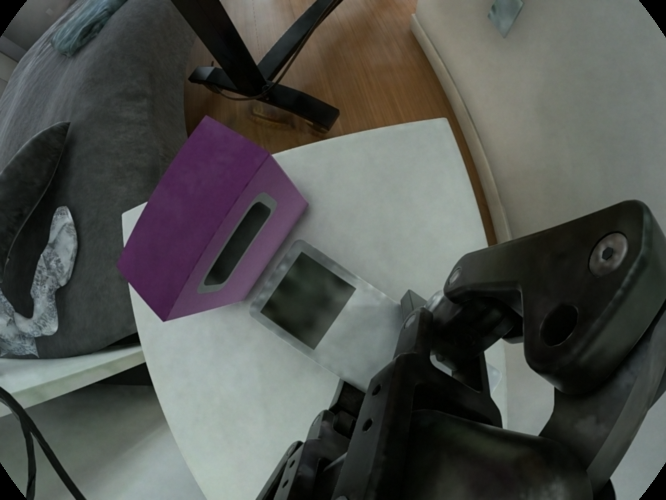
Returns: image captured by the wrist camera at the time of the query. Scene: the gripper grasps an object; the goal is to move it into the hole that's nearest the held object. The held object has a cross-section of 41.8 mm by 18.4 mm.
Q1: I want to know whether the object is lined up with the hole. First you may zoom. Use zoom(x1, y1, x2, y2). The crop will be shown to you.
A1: zoom(130, 100, 440, 410)
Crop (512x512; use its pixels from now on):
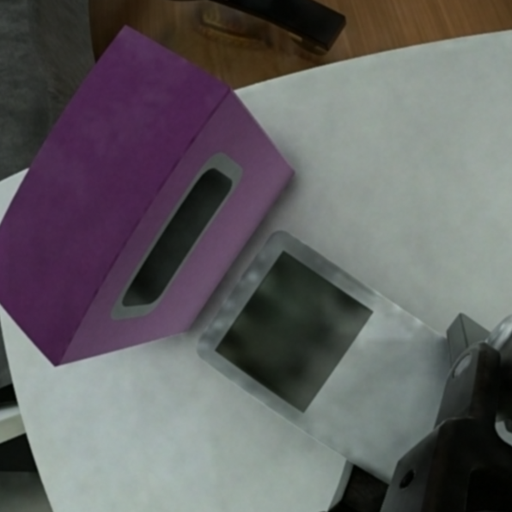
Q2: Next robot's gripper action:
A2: Roll the object 7.0° counterclockwise, as seen from its tail end. Then slide it straight in.
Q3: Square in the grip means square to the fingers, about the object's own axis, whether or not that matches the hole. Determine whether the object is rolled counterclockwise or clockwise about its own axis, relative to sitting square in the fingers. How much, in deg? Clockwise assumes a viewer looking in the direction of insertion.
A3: Clockwise, 20.5°
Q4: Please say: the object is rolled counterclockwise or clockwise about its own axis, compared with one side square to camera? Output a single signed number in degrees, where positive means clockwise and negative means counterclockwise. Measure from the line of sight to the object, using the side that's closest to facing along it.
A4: -4.4
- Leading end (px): (237, 289)
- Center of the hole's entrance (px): (178, 241)
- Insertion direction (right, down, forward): [-0.81, -0.57, 0.11]
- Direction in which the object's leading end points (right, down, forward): [-0.83, -0.56, 0.09]
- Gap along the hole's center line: 23 mm
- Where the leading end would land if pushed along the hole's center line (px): (177, 241)
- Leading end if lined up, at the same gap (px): (238, 288)
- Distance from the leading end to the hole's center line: 0 mm
